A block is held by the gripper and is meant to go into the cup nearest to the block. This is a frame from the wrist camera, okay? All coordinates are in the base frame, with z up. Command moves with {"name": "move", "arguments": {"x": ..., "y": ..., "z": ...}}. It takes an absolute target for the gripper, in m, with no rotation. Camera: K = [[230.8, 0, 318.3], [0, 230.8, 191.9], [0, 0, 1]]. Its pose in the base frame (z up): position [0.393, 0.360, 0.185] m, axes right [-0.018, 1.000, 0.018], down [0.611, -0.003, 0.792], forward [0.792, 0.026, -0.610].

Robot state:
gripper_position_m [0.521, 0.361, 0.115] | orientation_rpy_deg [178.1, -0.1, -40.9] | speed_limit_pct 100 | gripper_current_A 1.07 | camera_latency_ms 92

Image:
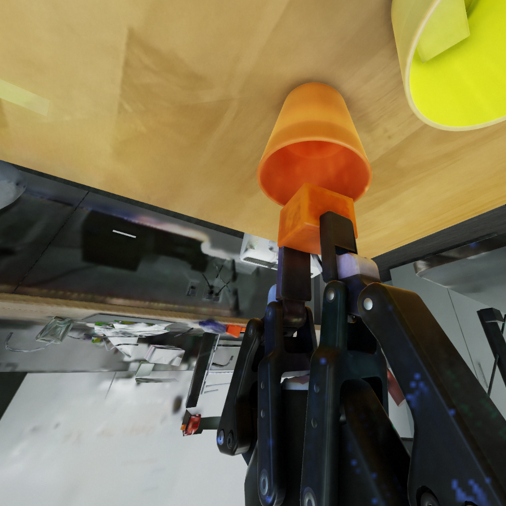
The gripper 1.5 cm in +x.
{"name": "move", "arguments": {"x": 0.536, "y": 0.361, "z": 0.115}}
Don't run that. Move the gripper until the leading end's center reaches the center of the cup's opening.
{"name": "move", "arguments": {"x": 0.513, "y": 0.361, "z": 0.103}}
